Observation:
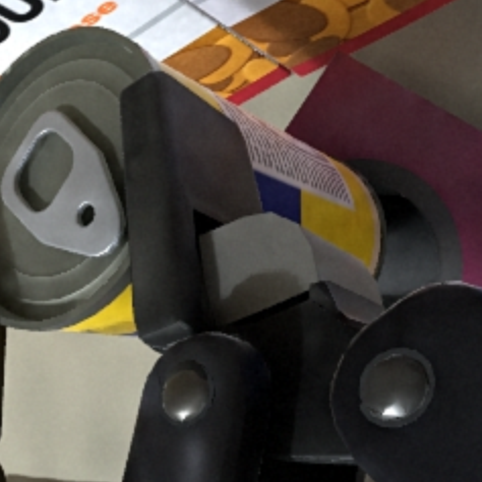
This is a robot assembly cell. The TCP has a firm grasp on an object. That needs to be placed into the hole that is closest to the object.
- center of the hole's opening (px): (342, 277)
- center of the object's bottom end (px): (294, 247)
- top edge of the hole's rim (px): (363, 181)
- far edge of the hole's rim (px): (260, 261)
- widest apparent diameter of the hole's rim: 199 px
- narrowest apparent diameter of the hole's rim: 175 px
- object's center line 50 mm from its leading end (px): (188, 219)
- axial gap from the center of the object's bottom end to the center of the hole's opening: 7 mm
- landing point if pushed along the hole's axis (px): (306, 249)
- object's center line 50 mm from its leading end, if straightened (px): (185, 220)

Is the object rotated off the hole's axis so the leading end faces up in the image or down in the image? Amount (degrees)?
down, 1°

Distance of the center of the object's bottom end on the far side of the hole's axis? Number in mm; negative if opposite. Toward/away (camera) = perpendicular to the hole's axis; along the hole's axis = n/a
13

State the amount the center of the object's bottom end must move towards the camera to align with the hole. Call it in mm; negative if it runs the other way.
13

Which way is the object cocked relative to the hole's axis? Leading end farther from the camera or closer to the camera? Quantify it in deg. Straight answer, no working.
farther, 1°

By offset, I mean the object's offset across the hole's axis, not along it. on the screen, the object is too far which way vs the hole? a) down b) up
b

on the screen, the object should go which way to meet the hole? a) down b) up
a
